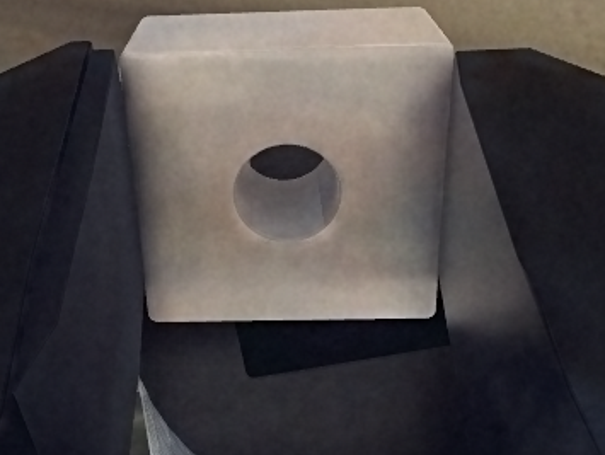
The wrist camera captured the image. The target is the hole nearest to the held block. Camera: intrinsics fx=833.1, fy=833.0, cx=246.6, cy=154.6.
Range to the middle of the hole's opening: 9.9 cm
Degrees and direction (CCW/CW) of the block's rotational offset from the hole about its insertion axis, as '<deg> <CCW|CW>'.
11 CW
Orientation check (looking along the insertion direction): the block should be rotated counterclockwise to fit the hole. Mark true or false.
True
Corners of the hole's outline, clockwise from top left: (223, 270), (470, 233), (530, 331), (247, 378)
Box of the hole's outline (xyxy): [223, 233, 530, 378]
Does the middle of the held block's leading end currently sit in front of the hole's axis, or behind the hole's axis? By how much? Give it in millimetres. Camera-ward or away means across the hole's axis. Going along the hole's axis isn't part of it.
2.6 mm in front
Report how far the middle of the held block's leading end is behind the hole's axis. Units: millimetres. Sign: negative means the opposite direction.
-2.6
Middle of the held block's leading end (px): (289, 284)
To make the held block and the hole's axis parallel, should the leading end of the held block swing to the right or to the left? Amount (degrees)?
1° left
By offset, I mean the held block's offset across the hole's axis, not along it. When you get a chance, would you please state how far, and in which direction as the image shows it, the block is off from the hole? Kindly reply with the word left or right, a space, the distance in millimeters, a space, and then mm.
left 9.0 mm
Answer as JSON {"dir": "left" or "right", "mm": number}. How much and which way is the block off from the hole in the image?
{"dir": "left", "mm": 9.0}
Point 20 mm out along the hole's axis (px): (379, 159)
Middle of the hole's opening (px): (369, 299)
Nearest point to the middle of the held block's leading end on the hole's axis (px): (371, 272)
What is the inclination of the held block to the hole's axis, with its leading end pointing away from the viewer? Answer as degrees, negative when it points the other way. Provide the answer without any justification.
-13
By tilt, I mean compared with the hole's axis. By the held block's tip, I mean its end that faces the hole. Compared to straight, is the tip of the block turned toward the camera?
Yes
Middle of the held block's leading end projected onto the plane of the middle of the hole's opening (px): (289, 311)
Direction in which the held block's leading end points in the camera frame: [0.03, 0.92, 0.38]
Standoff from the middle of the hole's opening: 4.3 mm
